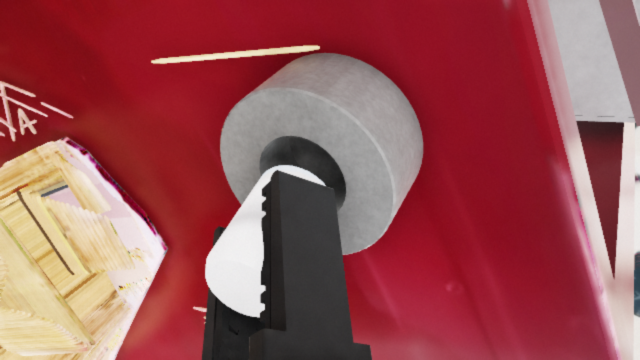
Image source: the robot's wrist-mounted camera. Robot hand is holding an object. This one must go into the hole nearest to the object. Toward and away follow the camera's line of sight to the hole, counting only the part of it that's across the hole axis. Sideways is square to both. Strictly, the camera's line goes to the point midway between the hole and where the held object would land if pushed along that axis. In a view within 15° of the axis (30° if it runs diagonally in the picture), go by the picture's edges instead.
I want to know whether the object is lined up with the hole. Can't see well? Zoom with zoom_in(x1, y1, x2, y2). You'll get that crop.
zoom_in(180, 70, 470, 360)
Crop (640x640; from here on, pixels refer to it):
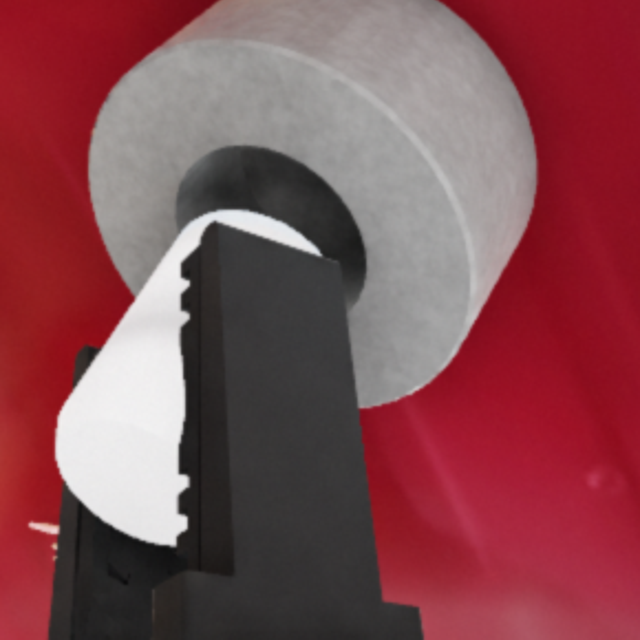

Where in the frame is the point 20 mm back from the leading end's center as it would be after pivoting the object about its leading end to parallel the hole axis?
x=171, y=387

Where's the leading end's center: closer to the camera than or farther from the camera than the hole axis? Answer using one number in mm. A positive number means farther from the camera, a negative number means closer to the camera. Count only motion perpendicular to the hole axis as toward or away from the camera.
+5.4

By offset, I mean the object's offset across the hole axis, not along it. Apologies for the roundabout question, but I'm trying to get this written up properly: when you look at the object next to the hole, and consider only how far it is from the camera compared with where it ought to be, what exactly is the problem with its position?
It's too far from the camera

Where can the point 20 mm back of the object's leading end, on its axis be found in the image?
x=186, y=400

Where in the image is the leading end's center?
x=256, y=285

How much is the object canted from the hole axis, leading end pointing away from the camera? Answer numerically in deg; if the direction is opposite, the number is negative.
-1

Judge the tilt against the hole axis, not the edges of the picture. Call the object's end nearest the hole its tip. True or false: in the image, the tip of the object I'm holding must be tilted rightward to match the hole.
True

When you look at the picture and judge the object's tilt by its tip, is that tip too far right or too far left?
The tip is too far left.

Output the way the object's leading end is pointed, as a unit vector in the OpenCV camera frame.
[0.35, -0.60, 0.72]

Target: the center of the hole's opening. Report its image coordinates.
x=267, y=242

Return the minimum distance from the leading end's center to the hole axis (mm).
5.9
